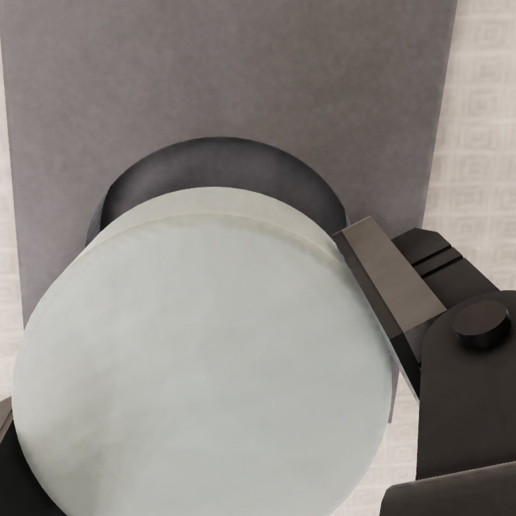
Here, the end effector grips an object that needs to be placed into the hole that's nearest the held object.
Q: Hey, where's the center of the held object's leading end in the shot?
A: (215, 335)

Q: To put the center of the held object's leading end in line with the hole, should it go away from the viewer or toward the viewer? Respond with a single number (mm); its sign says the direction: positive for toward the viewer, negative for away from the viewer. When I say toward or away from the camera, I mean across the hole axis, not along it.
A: +3

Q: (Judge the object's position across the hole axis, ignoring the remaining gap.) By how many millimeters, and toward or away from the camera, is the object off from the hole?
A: 3 mm away from the camera.

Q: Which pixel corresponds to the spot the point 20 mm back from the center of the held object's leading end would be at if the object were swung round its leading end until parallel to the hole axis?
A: (207, 415)

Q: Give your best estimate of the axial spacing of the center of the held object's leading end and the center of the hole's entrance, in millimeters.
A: 21 mm

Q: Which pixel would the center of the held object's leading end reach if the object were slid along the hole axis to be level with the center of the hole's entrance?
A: (221, 277)

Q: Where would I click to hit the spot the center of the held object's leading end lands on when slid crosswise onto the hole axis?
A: (218, 322)

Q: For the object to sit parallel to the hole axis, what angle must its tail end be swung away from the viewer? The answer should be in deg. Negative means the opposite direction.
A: +10

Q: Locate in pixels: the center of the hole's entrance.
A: (223, 266)

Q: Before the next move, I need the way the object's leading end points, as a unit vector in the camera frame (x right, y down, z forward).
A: [-0.11, -0.18, 0.98]

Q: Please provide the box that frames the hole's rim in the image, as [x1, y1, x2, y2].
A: [84, 137, 355, 378]

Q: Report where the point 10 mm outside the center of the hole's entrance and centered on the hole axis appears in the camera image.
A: (221, 291)
